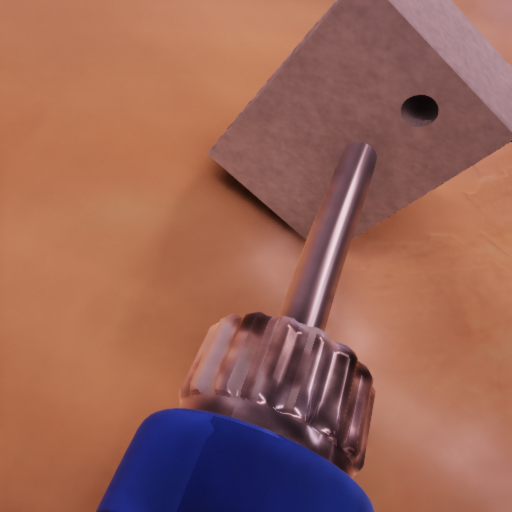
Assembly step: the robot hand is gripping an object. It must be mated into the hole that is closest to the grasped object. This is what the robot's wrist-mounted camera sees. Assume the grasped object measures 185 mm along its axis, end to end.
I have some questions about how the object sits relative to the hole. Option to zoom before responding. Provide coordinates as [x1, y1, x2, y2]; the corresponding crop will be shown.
[302, 10, 512, 220]
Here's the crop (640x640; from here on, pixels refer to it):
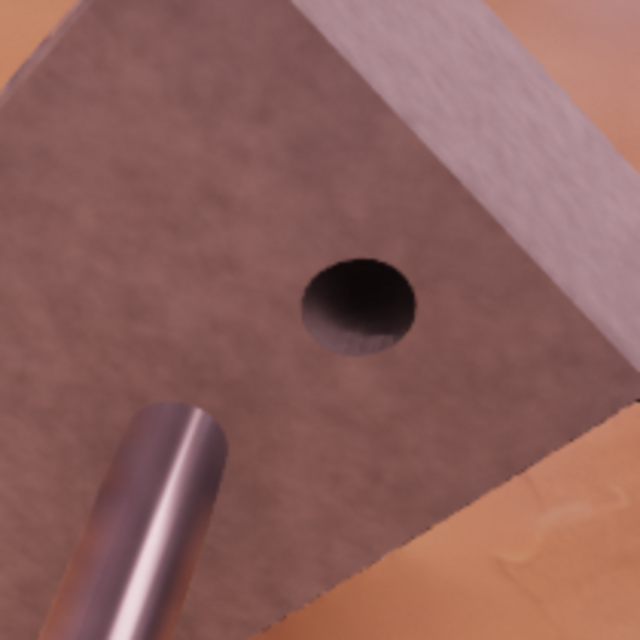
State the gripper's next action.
Tilt the object's tail end 3° to the left and 4° toward the viewer, pivoting on its leading end. Shift the object 9.4 mm to the right. Then guide it straight in.
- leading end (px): [174, 445]
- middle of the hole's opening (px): [357, 308]
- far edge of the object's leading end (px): [161, 484]
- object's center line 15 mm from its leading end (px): [130, 581]
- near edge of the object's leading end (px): [189, 403]
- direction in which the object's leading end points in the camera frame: [0.33, -0.74, 0.59]
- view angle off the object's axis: 39°
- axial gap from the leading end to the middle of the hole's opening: 27.0 mm
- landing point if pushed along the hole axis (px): [249, 274]
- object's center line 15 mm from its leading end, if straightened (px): [121, 565]
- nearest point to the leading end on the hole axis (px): [298, 486]
